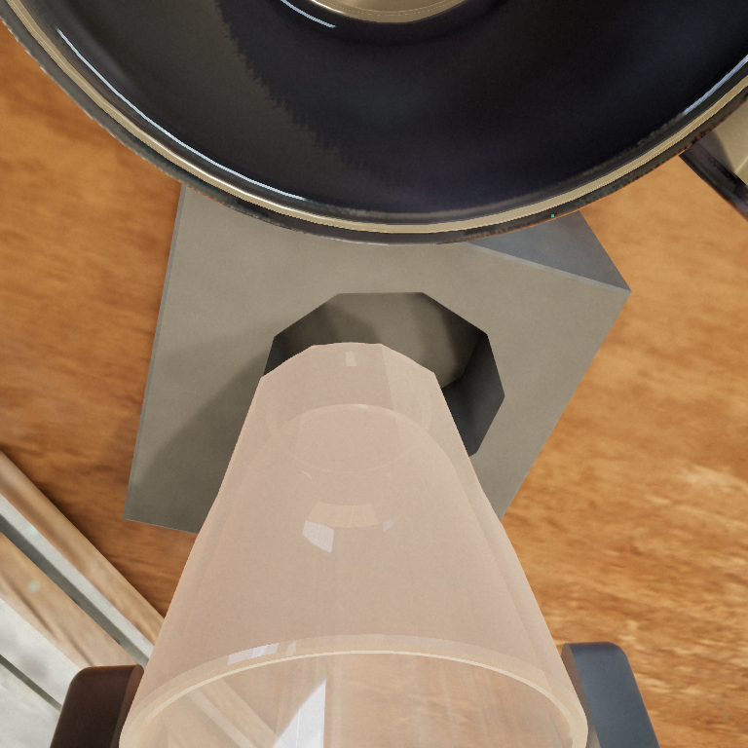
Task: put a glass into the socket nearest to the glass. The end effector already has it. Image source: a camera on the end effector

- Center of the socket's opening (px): [381, 397]
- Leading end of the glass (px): [349, 416]
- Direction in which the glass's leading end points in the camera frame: [-0.04, -0.64, 0.77]
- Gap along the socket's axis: 11.2 mm
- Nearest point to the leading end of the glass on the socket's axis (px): [382, 434]
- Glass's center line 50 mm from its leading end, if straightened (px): [343, 664]
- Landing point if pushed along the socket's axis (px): [350, 380]

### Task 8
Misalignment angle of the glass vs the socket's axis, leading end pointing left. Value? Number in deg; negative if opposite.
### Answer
+2

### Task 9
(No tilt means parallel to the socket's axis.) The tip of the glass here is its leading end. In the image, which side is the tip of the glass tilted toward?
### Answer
Left

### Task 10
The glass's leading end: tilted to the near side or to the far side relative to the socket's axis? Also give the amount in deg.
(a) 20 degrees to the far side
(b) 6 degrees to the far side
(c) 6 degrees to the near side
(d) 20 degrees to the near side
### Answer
c

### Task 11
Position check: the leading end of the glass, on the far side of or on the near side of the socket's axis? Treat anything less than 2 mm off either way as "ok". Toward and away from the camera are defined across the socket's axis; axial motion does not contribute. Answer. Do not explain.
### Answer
Near side

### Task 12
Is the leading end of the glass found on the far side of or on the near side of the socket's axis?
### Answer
Near side

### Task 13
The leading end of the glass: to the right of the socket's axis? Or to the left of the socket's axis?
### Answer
Left

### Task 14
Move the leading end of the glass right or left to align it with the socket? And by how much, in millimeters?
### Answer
Right, 5.9 mm
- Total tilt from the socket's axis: 6 degrees
